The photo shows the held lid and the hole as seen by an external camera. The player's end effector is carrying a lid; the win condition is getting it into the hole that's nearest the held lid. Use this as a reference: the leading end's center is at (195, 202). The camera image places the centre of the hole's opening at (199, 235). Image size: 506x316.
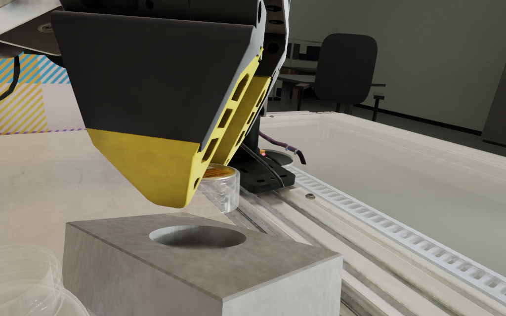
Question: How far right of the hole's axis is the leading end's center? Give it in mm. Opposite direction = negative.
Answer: -2.6
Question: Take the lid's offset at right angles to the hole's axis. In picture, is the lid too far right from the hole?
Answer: No
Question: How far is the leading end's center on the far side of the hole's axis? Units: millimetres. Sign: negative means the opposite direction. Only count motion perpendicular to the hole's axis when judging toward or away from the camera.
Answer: 0.4
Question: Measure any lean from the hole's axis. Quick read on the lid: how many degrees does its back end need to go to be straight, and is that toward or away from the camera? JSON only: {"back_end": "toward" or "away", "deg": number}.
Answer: {"back_end": "away", "deg": 10}
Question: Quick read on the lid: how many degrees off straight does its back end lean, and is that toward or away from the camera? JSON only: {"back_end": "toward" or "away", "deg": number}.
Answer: {"back_end": "toward", "deg": 10}
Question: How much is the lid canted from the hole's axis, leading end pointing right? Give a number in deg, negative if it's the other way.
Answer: 2
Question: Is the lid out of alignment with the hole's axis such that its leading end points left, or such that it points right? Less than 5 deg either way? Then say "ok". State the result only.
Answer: ok
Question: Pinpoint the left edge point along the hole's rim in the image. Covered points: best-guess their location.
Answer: (149, 233)
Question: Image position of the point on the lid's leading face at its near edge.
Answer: (194, 217)
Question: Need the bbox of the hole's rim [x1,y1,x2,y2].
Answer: [149, 225, 246, 248]
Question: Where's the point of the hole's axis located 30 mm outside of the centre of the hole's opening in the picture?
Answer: (203, 168)
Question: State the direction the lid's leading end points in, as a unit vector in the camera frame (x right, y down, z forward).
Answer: [-0.06, 0.99, 0.16]
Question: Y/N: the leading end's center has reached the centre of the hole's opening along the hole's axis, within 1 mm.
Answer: no
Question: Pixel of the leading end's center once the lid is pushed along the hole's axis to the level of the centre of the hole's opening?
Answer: (193, 234)
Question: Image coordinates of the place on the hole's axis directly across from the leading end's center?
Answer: (201, 202)
